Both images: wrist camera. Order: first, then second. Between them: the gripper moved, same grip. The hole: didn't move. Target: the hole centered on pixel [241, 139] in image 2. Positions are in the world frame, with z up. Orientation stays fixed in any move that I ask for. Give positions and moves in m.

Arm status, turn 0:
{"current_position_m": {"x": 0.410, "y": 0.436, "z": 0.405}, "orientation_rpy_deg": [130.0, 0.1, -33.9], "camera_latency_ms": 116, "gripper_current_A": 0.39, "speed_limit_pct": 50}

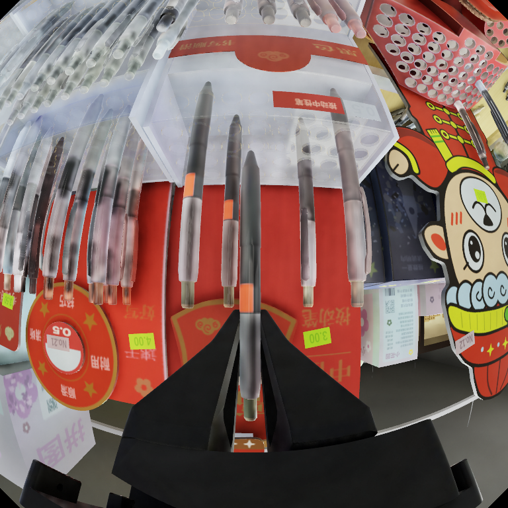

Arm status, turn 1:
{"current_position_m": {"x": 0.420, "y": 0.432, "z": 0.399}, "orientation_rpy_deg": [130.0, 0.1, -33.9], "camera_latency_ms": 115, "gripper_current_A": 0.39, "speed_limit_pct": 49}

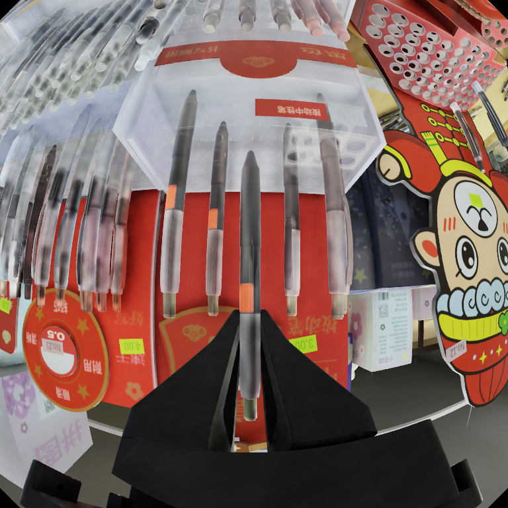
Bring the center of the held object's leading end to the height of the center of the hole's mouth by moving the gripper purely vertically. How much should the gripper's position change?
{"x": 0.000, "y": 0.000, "z": -0.004}
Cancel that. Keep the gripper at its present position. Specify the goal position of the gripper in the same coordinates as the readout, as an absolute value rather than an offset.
{"x": 0.420, "y": 0.432, "z": 0.399}
